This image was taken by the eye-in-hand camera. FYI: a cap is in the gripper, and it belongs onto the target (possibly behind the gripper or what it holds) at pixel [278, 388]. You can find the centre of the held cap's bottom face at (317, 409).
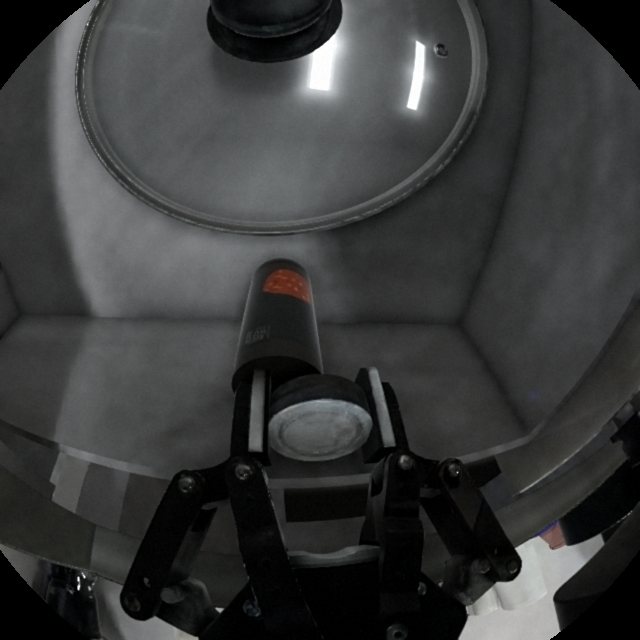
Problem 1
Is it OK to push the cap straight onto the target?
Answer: No. Tilt the cap's rear end 5 degrees farther from the camera, pivoting on its leading end. Shift the cap 15.6 mm left and 0.8 mm closer to the camera. Then slide it straight on.
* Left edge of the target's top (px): (231, 389)
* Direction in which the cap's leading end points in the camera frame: [-0.09, -0.53, 0.84]
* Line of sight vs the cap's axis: 51 degrees
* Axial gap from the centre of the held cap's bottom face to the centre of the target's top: 11.1 mm
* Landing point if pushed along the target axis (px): (314, 388)
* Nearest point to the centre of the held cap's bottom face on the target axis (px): (278, 410)
